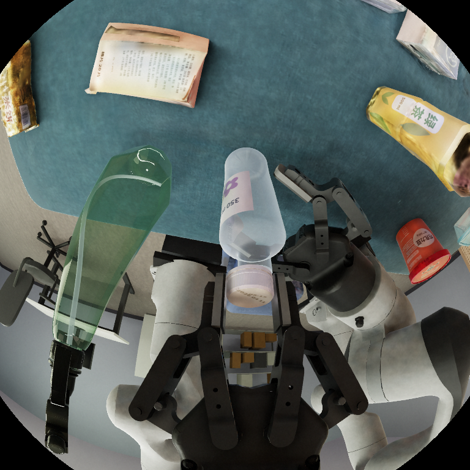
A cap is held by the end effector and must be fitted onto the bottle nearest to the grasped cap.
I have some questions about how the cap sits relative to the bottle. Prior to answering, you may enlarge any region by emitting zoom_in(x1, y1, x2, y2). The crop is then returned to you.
zoom_in(200, 240, 300, 340)
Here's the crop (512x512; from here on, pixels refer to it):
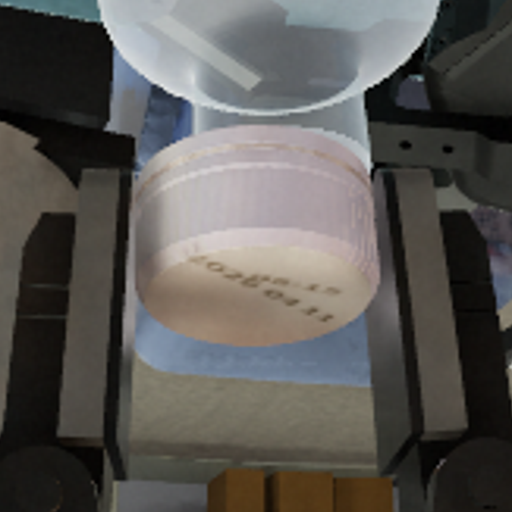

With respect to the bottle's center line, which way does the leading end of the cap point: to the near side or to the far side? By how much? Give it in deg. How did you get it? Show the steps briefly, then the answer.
If it were straight, the cap would be seen about 62° from end-on
It's seen about 57° from end-on
Its back end leans 62 - 57 = 5° to the near side, so its leading end points to the far side
=> 5° to the far side

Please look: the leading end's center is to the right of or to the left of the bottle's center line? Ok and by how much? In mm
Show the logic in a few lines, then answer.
Leading end at (253, 193), bottle at (283, 172)
Gap along the axis ≈ 3.3 mm
Pushed straight on, it lands at (252, 173)
Its miss has a component of 30.8 px left
Scale that way ≈ 7.08 px/mm
Offset = 30.8 / 7.08 = 4.4 mm
=> 4.4 mm left
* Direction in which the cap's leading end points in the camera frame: [0.02, -0.71, 0.71]
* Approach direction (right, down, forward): [0.01, -0.76, 0.65]
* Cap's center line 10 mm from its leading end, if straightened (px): (255, 257)
